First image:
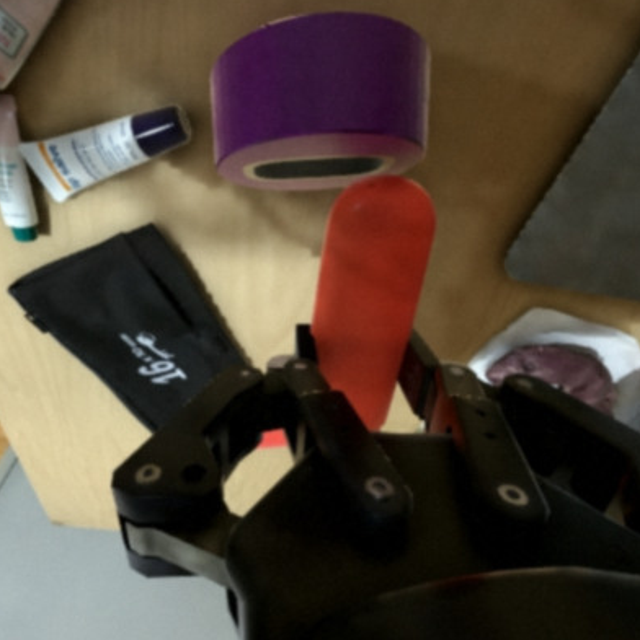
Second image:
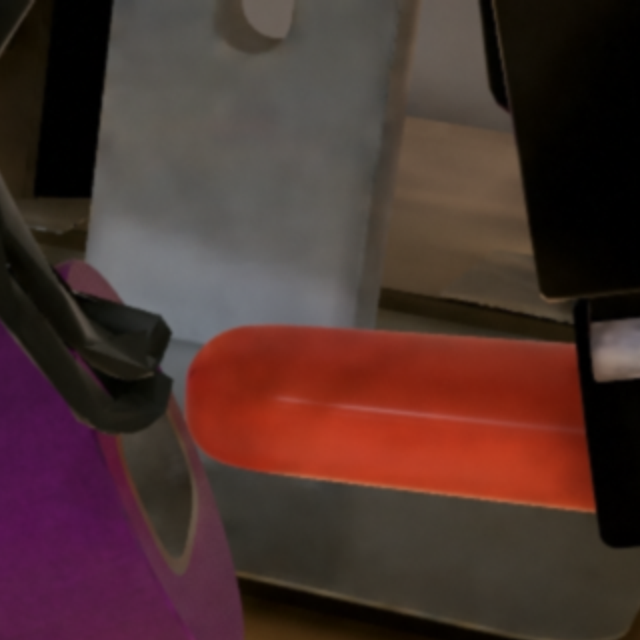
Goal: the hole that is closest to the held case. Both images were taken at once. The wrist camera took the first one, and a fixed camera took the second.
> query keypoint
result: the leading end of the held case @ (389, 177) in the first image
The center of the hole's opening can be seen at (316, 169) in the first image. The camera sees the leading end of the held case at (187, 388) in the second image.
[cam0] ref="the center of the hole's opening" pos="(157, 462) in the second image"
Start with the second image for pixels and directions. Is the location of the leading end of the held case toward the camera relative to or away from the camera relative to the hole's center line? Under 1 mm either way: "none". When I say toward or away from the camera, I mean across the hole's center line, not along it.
Away
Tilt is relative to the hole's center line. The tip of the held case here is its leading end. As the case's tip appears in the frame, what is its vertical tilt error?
Tip tilted up
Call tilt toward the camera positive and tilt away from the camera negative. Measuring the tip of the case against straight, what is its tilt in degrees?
+3°
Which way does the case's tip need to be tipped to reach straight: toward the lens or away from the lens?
Away from the lens, by 3°.
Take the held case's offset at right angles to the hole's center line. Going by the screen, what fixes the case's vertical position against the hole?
Bring it lower
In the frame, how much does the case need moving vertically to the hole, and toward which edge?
9 mm, toward the bottom edge
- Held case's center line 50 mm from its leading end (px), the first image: (363, 309)
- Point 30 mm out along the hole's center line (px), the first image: (318, 262)
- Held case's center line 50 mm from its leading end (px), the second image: (514, 418)
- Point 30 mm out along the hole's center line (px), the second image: (346, 390)
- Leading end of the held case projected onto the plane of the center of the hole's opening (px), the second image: (161, 398)
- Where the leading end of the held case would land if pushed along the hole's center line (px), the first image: (389, 162)
